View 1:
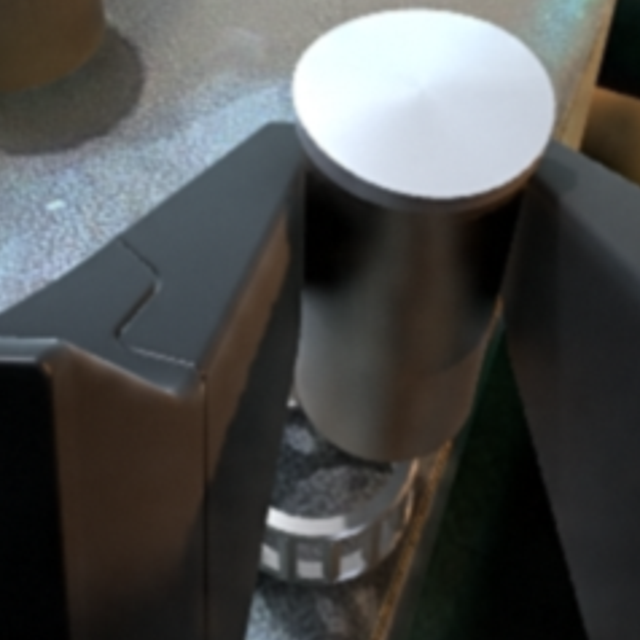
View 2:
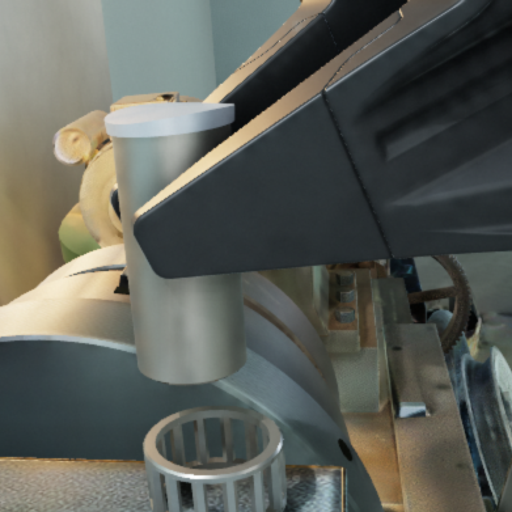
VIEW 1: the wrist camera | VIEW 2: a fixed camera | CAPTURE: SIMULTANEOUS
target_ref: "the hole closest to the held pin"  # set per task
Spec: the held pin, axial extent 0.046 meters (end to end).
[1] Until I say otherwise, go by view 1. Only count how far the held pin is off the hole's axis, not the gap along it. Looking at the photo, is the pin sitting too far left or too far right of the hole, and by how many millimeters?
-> Too far right, 8 mm
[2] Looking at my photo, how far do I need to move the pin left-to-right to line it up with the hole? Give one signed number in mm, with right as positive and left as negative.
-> -8 mm
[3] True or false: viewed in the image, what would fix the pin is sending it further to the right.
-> False
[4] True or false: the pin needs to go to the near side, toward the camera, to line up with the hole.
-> True
